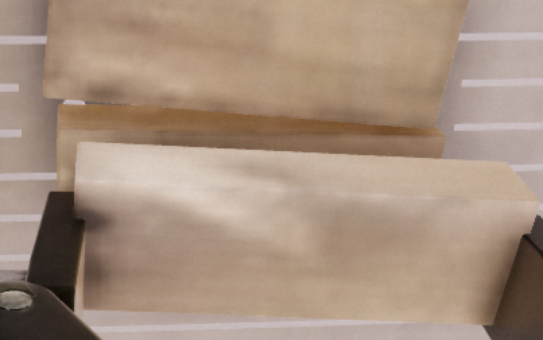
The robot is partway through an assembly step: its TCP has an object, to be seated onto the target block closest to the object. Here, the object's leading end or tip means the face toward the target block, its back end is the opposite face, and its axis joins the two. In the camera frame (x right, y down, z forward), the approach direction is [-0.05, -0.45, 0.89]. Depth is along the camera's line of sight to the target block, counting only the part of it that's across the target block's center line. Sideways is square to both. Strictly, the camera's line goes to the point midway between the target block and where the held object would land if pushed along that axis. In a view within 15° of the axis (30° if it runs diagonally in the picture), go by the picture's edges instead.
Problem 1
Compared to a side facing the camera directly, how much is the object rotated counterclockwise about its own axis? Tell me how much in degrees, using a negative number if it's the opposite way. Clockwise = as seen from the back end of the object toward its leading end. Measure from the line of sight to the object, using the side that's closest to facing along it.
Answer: -25
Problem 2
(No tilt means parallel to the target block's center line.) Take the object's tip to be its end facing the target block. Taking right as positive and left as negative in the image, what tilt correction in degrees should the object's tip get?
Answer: -3°
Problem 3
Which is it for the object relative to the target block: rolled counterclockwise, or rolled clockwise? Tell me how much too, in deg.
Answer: Clockwise, 1 degree
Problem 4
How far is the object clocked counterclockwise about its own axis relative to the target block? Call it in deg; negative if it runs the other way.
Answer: -1
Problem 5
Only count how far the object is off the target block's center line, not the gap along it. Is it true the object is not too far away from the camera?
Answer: Yes
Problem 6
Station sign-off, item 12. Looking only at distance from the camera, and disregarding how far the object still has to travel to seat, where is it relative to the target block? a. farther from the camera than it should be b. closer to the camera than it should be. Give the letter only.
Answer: b
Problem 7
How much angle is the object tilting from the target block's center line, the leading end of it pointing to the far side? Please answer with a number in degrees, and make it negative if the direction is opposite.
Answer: -2
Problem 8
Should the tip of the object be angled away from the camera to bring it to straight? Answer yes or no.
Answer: yes
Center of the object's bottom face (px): (284,213)
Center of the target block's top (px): (248,195)
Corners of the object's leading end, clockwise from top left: (77,140), (507,160), (470,280), (73,264)
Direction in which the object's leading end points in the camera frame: [-0.02, -0.51, 0.86]
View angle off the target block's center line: 27 degrees
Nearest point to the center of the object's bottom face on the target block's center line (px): (262,230)
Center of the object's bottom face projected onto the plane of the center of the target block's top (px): (268,179)
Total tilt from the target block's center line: 4 degrees
